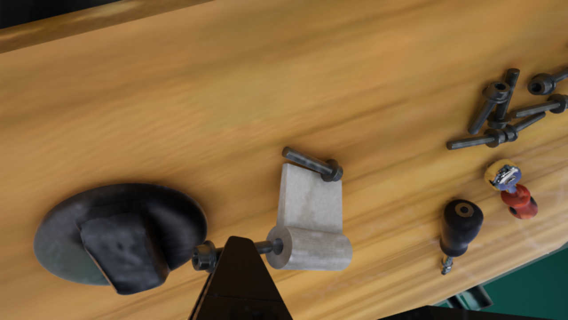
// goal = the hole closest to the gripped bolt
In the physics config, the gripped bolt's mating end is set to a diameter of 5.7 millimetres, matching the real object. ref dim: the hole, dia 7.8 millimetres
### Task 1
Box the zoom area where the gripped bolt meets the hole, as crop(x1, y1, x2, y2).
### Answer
crop(230, 190, 330, 290)
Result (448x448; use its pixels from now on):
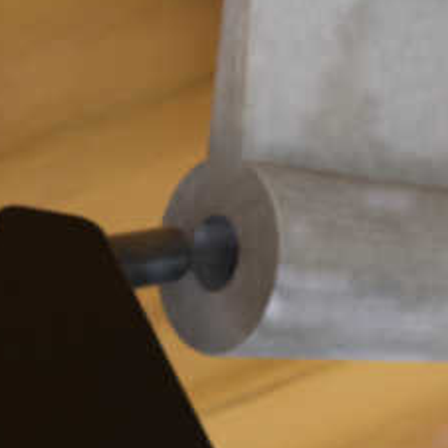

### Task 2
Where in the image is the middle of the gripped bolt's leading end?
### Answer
(176, 252)

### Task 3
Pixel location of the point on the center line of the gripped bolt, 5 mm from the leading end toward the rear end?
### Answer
(137, 259)

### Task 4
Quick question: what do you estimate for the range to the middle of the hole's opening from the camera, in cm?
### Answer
14.6 cm

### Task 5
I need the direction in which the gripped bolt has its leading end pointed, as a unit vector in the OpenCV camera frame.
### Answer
[0.78, 0.04, 0.62]

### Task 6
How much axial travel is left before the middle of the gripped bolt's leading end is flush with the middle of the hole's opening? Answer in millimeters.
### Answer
2.1 mm

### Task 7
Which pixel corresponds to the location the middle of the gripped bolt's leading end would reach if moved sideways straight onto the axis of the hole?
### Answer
(199, 251)

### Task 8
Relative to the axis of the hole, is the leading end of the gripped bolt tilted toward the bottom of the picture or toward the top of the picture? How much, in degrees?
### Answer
Up, 11 degrees

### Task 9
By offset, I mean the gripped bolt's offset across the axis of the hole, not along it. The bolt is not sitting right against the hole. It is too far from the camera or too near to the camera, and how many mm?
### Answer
Too far from the camera, by 3.8 mm.

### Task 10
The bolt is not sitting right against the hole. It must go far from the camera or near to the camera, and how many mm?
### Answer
Near to the camera, by 3.8 mm.
